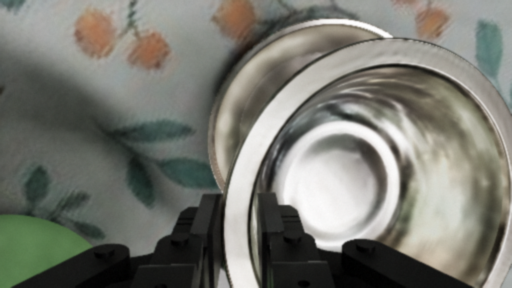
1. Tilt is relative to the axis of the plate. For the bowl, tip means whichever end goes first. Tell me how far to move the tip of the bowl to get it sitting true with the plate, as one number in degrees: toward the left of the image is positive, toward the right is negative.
-8°
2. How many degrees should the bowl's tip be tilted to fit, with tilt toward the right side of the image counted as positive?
8°
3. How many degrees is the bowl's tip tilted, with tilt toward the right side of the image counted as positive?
-8°
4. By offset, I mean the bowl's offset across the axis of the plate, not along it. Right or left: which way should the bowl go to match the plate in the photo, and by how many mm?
Right, 10.1 mm
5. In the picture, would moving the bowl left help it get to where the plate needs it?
No
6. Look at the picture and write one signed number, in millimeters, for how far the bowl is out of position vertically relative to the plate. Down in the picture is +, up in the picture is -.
+5.2 mm
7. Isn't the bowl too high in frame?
No
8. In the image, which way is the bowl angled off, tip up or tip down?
Tip down
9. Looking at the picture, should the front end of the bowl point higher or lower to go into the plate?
higher
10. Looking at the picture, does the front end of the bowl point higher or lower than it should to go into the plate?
lower
